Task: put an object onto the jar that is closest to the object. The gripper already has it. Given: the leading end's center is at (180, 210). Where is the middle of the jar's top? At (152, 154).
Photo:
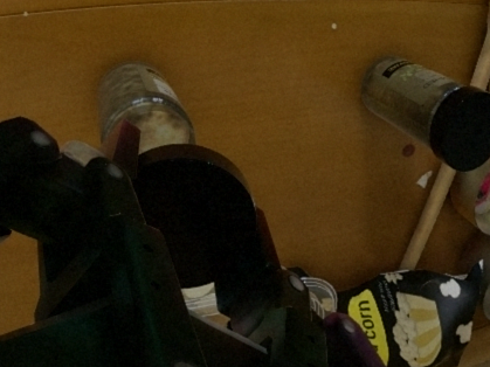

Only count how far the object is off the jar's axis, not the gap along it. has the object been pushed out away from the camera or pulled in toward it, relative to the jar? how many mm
pulled in toward the camera, 4 mm
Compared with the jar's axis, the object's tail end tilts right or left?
left
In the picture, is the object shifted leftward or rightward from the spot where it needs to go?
It's shifted rightward.
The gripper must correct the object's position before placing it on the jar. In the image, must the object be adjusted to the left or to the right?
To the left
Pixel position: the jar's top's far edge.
(166, 192)
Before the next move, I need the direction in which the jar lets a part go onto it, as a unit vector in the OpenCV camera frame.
[-0.22, -0.38, 0.90]
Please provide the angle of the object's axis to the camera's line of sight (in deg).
29.8
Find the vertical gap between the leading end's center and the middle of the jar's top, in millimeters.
54
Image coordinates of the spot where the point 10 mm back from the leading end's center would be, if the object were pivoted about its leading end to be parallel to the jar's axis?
(186, 227)
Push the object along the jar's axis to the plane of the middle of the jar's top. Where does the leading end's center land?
(155, 144)
